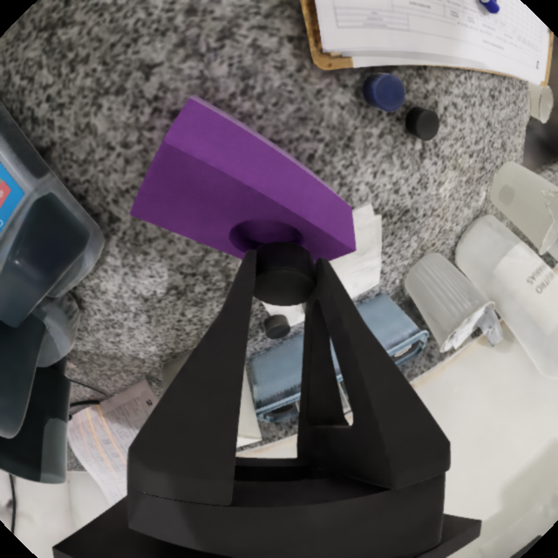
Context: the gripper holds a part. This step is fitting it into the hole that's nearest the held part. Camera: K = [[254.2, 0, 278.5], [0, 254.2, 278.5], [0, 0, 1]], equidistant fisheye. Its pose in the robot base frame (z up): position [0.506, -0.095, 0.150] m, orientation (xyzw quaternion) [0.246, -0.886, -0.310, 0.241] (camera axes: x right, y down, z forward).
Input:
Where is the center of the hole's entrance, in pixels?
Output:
(266, 241)
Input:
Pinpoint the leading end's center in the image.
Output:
(282, 262)
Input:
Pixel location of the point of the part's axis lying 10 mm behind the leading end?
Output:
(282, 283)
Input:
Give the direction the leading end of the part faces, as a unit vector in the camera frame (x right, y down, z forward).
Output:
[0.01, -0.81, 0.58]
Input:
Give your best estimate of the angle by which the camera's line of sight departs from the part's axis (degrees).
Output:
51
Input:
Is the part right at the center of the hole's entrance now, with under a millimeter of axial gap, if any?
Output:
No
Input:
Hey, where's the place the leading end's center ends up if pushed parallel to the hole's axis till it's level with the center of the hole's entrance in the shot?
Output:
(283, 245)
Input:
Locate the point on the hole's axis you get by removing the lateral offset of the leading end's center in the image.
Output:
(265, 259)
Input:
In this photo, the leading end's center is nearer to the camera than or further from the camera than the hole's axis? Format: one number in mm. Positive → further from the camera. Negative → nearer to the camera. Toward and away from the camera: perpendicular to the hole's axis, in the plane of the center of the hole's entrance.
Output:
2.5
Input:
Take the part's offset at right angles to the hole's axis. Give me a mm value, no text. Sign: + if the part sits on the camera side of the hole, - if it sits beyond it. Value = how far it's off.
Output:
-2.5
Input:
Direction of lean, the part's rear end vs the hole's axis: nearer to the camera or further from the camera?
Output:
Nearer
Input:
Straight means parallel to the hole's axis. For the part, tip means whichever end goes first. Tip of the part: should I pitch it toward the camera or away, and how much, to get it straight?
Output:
Toward, 13°
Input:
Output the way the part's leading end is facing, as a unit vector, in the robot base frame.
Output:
[-0.11, -0.31, -0.94]
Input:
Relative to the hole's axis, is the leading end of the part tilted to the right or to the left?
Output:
Left
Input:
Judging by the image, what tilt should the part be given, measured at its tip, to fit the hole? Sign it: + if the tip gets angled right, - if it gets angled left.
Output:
2°
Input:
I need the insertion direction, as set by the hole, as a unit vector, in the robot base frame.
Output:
[0.00, -0.50, -0.87]
